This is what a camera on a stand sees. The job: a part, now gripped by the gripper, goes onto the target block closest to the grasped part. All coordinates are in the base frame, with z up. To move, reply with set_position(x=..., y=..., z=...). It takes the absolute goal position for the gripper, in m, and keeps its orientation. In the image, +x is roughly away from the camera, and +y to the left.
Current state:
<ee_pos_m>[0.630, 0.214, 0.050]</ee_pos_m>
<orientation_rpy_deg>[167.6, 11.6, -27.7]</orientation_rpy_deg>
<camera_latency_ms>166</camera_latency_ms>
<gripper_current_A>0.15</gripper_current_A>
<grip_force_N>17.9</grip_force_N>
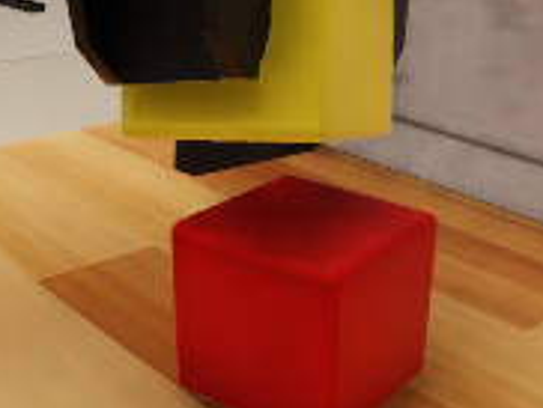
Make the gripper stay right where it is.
set_position(x=0.630, y=0.214, z=0.050)
